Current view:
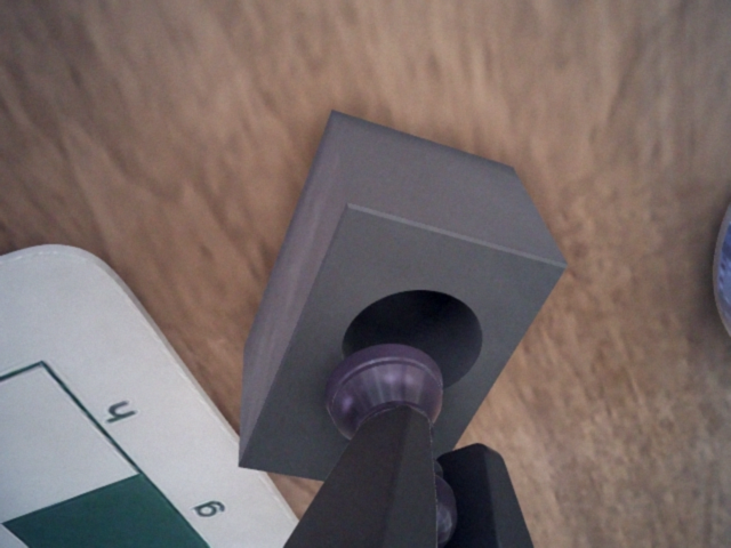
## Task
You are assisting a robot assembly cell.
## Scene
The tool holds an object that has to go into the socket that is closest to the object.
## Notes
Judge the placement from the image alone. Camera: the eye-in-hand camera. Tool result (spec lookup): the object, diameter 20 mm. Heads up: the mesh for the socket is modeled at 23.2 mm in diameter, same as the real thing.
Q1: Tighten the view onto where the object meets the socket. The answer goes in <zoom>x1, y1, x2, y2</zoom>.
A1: <zoom>200, 188, 560, 548</zoom>
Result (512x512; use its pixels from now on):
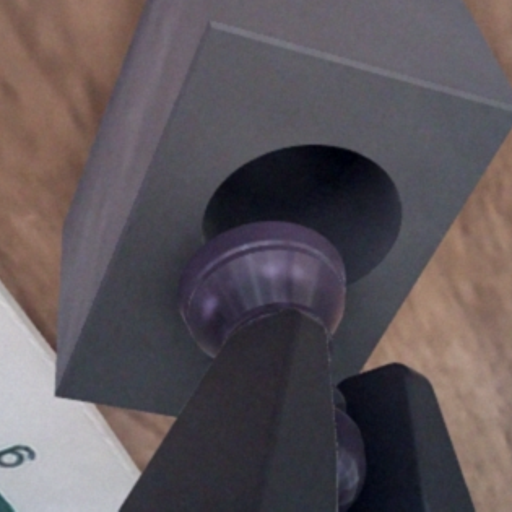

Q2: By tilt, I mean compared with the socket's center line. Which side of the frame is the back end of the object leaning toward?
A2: Right

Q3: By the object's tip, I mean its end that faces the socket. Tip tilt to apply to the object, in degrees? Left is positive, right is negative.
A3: -2.7°

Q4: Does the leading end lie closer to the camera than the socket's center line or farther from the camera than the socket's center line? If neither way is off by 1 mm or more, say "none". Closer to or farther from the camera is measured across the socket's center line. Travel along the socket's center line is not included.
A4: farther

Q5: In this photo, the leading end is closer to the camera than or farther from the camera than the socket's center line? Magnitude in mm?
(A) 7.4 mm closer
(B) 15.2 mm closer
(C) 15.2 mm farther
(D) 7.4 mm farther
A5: D

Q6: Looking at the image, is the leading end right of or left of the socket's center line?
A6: left

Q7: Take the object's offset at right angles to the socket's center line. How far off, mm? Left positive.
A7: 6.0 mm

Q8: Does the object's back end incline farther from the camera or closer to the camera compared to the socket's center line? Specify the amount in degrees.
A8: closer, 1.5°

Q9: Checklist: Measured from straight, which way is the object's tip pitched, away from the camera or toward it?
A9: The tip is pitched 1.5° away from the camera.
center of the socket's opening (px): (302, 226)
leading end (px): (261, 286)
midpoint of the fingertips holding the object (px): (314, 347)
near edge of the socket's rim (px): (288, 147)
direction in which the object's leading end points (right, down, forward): [-0.14, -0.54, 0.83]
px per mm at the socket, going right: 8.7
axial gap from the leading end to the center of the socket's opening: 0.8 mm
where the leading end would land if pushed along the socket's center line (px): (260, 282)
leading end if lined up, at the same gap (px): (303, 230)
